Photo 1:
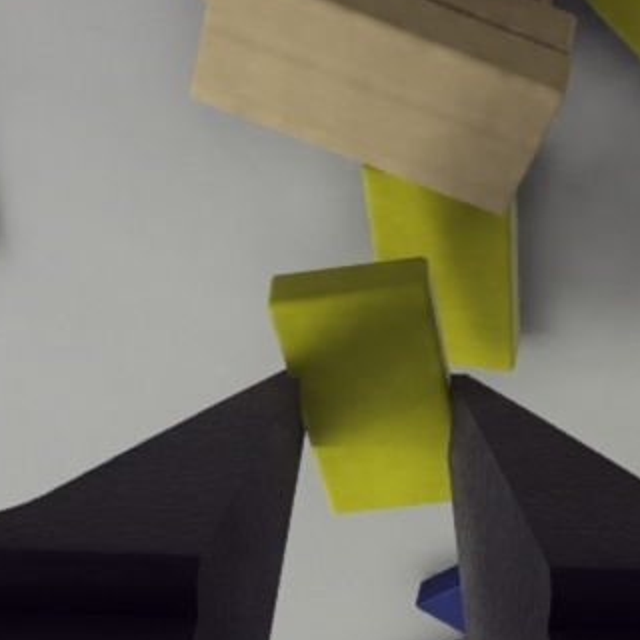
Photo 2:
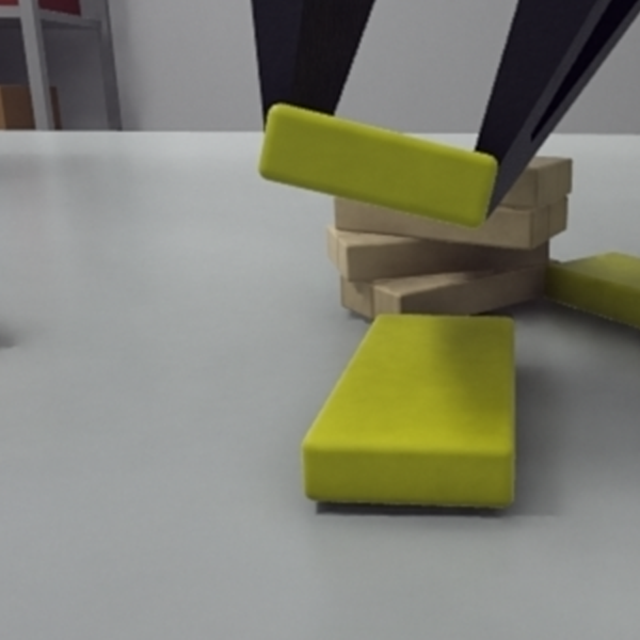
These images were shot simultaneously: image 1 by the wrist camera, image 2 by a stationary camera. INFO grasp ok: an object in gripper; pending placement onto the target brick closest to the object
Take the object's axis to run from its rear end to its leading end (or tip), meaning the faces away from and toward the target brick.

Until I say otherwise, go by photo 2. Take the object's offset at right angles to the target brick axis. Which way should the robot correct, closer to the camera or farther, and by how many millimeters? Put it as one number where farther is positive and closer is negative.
-1.4 mm

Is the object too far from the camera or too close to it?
Too far from the camera, by 1.4 mm.

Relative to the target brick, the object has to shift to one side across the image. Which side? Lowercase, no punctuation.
right

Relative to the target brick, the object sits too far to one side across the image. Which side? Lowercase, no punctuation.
left

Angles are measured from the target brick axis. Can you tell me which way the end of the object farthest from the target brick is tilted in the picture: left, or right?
Right

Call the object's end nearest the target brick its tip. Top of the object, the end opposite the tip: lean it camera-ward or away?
Camera-ward

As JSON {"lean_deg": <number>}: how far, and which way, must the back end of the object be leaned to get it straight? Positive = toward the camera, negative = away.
{"lean_deg": 5.3}
